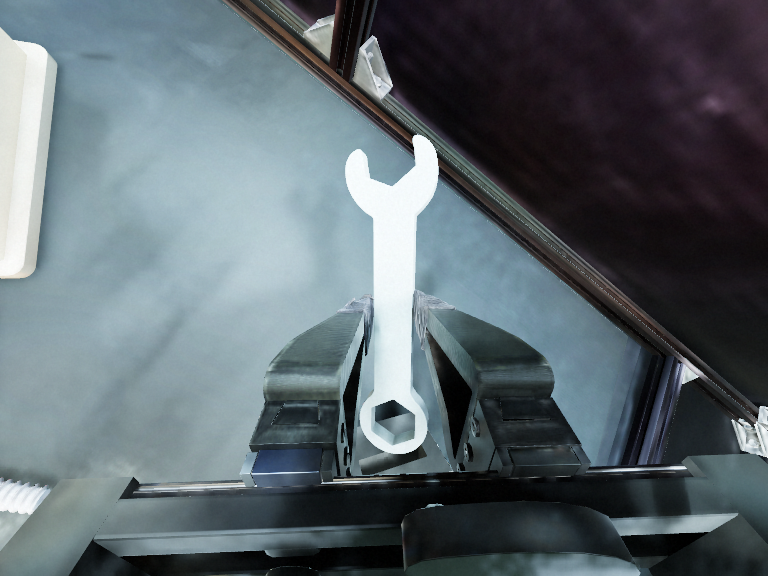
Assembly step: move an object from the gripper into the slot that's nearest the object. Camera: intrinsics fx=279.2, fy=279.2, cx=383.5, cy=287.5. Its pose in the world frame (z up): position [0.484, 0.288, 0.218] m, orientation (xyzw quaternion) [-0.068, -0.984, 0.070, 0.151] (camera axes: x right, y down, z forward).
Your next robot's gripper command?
Tilt the object's rear end 11.0° nearer to the camera, pivoting on its leading end. Roll it 32.5° anticlockwise, as seen from its rear end. Then guide it straight in.
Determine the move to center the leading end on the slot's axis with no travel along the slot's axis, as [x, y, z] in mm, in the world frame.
[0.1, -0.1, -0.2]
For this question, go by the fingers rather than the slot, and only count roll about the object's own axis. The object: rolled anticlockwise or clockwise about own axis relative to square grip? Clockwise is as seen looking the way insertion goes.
clockwise
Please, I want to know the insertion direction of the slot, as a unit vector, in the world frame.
[0.00, 0.88, -0.48]
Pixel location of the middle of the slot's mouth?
(393, 458)
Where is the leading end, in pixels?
(393, 447)
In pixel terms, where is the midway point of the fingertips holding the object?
(392, 297)
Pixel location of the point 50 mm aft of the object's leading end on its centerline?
(394, 365)
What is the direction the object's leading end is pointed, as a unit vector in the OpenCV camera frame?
[0.00, 0.99, 0.17]
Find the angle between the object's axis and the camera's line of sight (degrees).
50.6°
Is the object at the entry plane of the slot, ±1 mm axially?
no
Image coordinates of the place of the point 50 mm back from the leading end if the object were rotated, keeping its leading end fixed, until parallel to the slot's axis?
(395, 375)
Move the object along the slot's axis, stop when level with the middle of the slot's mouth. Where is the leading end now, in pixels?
(393, 458)
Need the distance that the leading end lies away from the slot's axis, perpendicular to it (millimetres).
0.3 mm
